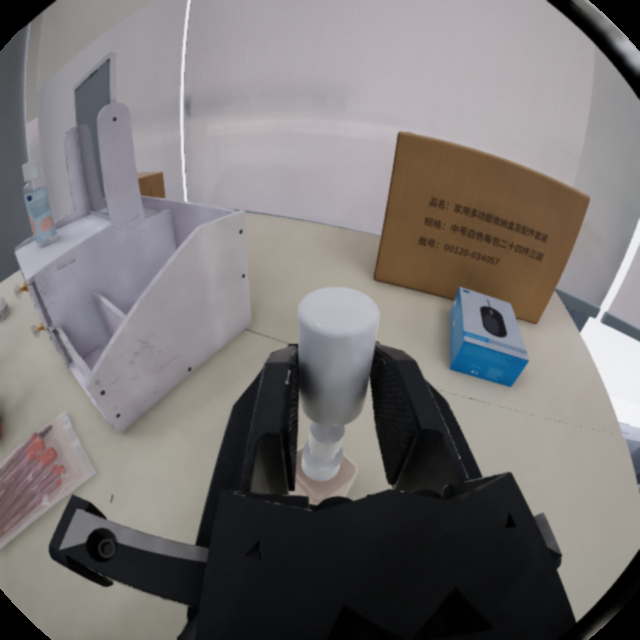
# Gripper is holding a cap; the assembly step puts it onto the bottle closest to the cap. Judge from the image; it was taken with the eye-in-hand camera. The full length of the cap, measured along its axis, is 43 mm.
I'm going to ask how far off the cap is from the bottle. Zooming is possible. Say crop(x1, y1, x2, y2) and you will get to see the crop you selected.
crop(200, 270, 420, 490)
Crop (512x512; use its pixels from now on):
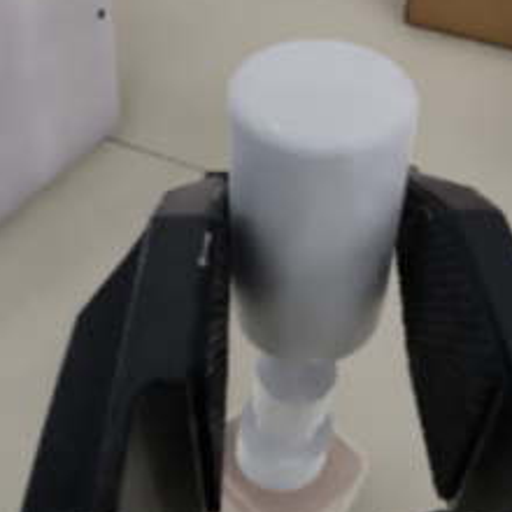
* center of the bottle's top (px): (297, 367)
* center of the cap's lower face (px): (307, 303)
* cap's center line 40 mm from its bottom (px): (322, 98)
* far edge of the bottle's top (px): (303, 334)
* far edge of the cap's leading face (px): (317, 249)
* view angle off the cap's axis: 38°
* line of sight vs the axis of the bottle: 32°
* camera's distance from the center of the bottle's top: 12.1 cm
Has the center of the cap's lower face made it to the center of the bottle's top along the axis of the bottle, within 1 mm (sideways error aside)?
no
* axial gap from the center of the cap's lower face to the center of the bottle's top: 16.4 mm
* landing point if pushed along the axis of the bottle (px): (297, 357)
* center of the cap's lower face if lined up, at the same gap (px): (307, 314)
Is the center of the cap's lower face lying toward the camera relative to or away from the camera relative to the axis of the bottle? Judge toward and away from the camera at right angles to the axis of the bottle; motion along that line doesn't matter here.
away
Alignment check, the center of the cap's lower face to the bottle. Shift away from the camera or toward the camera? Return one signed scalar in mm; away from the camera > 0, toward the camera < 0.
-2.1
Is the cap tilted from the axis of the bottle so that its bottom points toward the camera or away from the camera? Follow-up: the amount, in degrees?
0°
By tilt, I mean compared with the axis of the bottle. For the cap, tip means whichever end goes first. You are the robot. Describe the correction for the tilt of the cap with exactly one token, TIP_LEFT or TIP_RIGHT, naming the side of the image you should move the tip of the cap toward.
TIP_LEFT
